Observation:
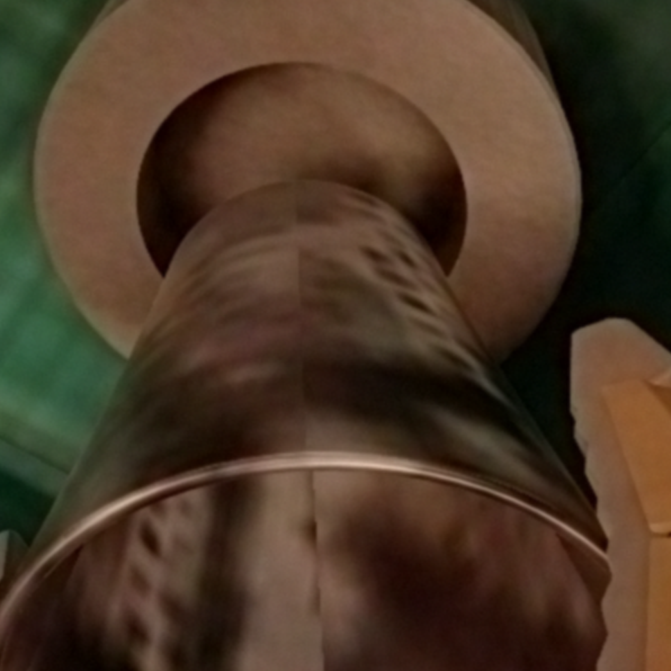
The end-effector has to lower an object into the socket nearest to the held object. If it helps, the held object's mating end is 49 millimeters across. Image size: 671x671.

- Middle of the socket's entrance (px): [298, 213]
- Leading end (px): [302, 292]
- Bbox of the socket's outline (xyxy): [136, 62, 466, 346]
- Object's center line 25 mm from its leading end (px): [307, 391]
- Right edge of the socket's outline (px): [465, 235]
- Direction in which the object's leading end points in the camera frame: [0.03, -0.41, 0.91]
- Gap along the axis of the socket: 4 mm
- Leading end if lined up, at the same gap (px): [296, 226]
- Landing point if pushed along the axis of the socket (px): [303, 278]

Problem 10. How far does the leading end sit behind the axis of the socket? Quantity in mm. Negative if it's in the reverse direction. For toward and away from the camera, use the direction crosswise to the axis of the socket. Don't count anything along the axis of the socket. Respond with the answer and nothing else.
13

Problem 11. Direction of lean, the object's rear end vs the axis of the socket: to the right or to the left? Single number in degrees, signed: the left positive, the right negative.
-5

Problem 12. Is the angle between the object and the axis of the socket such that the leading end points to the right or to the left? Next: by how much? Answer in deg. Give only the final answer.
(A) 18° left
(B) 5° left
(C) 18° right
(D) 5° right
B

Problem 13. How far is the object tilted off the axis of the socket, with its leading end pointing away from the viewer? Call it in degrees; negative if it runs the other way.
1

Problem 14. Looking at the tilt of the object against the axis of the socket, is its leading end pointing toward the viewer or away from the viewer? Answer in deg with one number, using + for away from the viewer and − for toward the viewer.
1
